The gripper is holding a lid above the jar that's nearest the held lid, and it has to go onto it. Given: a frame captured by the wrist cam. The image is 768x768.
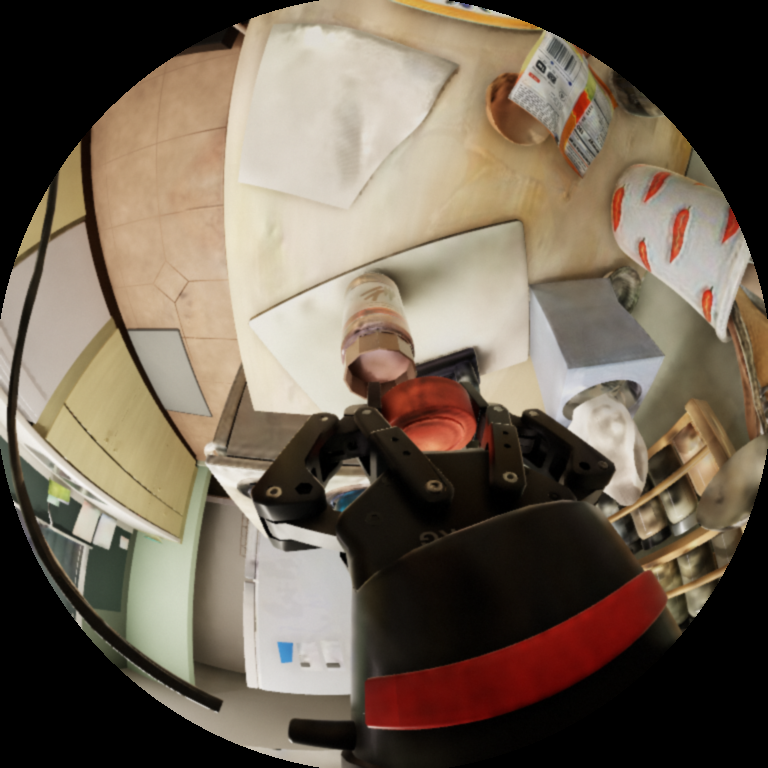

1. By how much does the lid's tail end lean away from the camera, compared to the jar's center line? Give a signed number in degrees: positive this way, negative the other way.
-2
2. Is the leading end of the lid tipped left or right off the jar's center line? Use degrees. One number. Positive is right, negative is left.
2
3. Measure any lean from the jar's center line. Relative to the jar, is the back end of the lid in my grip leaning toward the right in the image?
No
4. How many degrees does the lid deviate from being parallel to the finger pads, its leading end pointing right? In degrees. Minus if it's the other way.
-1
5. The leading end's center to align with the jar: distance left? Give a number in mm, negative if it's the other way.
22.8
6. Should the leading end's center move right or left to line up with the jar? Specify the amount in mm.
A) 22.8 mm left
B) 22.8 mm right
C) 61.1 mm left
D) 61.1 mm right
A
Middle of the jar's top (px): (380, 376)
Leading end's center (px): (423, 410)
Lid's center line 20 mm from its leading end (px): (429, 438)
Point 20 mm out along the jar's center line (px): (382, 400)
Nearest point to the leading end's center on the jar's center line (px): (384, 414)
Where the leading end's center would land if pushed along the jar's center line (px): (415, 373)
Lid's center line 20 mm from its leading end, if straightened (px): (430, 439)
